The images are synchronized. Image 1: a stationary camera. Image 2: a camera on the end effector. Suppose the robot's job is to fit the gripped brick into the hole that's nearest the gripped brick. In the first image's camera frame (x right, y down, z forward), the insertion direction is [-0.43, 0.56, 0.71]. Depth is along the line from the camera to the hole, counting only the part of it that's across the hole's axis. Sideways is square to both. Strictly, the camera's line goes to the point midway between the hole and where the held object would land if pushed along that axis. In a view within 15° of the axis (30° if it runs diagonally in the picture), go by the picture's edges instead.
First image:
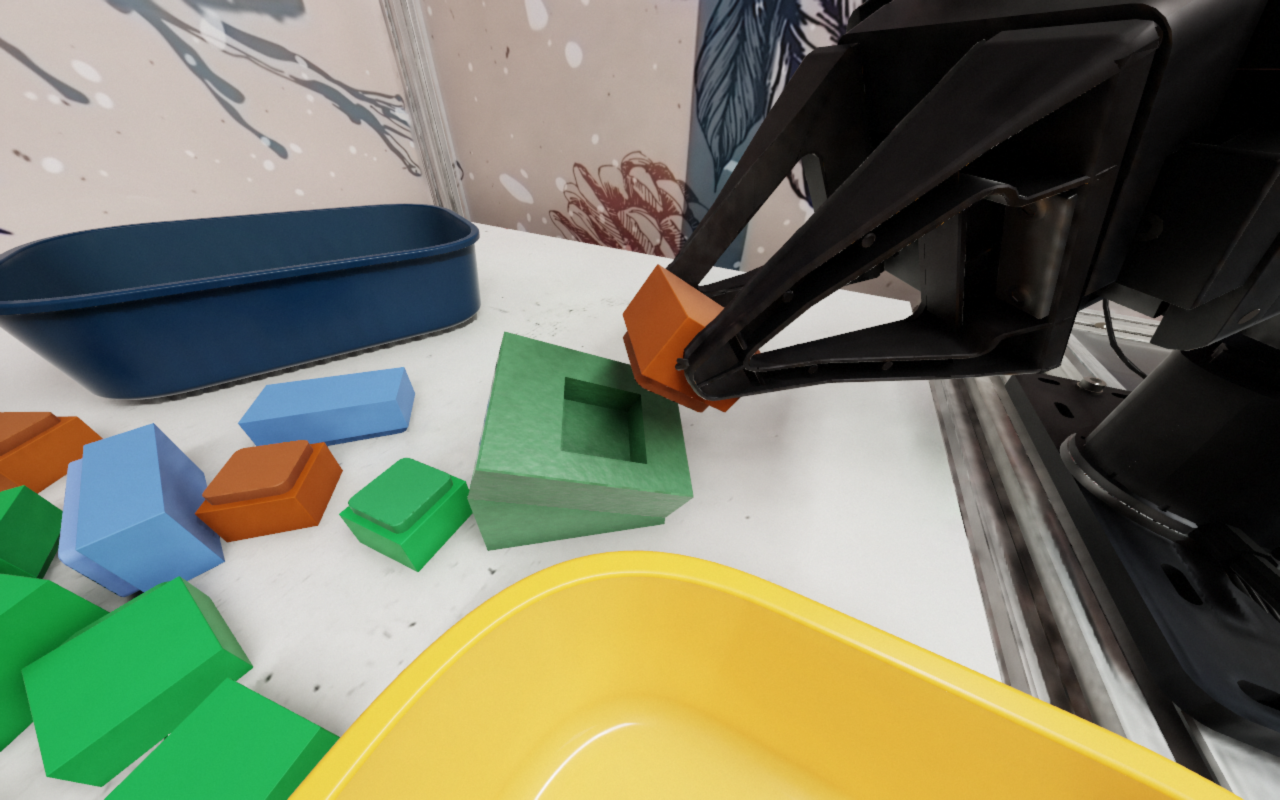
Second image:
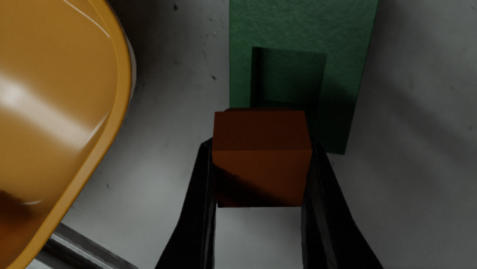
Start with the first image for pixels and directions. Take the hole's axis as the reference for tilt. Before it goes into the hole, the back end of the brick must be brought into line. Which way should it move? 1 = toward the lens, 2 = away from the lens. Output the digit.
1
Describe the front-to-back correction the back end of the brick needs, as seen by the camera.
Leaning toward the camera
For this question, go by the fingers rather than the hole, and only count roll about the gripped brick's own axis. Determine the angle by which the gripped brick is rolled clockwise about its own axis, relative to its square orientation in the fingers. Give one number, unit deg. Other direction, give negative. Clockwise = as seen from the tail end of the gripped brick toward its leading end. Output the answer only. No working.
-0.5
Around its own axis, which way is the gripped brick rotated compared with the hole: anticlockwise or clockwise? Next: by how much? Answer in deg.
0.3 degrees anticlockwise
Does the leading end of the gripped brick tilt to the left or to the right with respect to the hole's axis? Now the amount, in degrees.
3.2 degrees left
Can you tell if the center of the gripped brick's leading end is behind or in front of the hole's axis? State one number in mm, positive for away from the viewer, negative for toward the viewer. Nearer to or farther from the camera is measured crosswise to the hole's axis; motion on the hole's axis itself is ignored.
-3
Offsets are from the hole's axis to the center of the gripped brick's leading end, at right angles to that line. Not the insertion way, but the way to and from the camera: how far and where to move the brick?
3 mm farther from the camera
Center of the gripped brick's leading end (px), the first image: x=661, y=373
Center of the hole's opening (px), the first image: x=605, y=419
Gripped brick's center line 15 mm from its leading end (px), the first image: x=692, y=337
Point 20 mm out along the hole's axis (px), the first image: x=625, y=389
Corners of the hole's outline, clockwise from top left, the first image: x=564, y=376, x=640, y=394, x=647, y=464, x=560, y=450
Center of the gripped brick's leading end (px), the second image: x=257, y=132
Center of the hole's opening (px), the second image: x=285, y=84
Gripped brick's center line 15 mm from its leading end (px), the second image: x=259, y=161
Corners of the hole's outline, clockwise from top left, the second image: x=251, y=46, x=327, y=53, x=316, y=119, x=249, y=111
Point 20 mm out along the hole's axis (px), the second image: x=280, y=103
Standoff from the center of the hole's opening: 38 mm
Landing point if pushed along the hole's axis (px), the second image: x=271, y=90
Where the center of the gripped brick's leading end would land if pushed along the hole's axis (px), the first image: x=615, y=434
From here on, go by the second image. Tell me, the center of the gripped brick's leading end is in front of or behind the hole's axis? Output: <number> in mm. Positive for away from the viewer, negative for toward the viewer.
5
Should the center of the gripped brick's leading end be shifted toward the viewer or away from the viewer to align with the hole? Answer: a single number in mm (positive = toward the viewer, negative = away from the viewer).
5
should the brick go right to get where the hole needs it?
yes
